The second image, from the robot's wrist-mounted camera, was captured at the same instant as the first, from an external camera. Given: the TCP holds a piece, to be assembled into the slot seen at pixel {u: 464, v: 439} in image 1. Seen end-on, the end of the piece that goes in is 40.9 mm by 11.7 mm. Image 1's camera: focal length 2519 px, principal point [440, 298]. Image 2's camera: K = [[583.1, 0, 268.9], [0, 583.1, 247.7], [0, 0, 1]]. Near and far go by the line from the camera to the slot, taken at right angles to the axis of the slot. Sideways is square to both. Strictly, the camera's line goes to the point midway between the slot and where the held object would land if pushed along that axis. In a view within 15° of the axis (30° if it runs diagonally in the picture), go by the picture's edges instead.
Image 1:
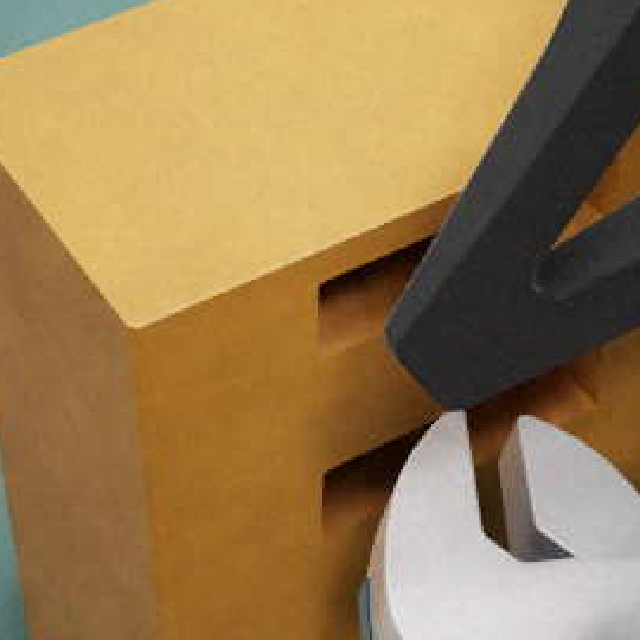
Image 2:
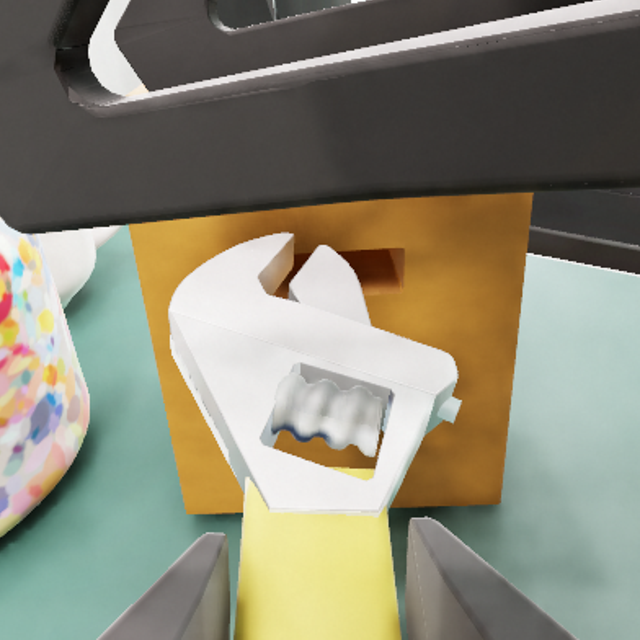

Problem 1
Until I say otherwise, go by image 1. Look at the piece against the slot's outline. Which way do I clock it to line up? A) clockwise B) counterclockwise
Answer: B
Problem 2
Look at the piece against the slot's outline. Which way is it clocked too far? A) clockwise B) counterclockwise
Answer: A
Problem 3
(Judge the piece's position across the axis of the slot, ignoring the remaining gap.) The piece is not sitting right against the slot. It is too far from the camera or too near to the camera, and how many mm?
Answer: Too near to the camera, by 12.3 mm.
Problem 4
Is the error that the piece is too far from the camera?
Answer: No
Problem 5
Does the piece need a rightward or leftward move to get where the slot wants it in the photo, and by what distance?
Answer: Rightward, 2.7 mm
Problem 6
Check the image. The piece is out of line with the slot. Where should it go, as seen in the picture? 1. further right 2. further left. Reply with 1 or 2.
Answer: 1
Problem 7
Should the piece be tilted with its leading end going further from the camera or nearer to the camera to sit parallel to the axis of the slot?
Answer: Further
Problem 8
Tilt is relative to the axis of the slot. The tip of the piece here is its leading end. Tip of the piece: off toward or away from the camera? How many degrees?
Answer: Toward, 11°
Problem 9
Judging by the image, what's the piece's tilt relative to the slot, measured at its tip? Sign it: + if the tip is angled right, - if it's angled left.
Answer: 7°
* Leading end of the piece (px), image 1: [432, 435]
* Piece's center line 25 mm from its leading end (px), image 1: [541, 604]
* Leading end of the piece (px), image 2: [280, 249]
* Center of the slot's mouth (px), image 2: [316, 275]
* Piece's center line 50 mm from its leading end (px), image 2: [273, 442]
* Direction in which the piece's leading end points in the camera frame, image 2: [0.04, -0.61, 0.79]
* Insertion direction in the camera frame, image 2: [0.04, -0.42, 0.91]
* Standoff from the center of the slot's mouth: 4.7 mm
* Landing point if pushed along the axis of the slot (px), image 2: [280, 240]
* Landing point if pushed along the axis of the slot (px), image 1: [411, 411]
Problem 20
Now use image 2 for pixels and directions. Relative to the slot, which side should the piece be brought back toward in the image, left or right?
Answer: Right
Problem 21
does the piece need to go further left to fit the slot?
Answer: no
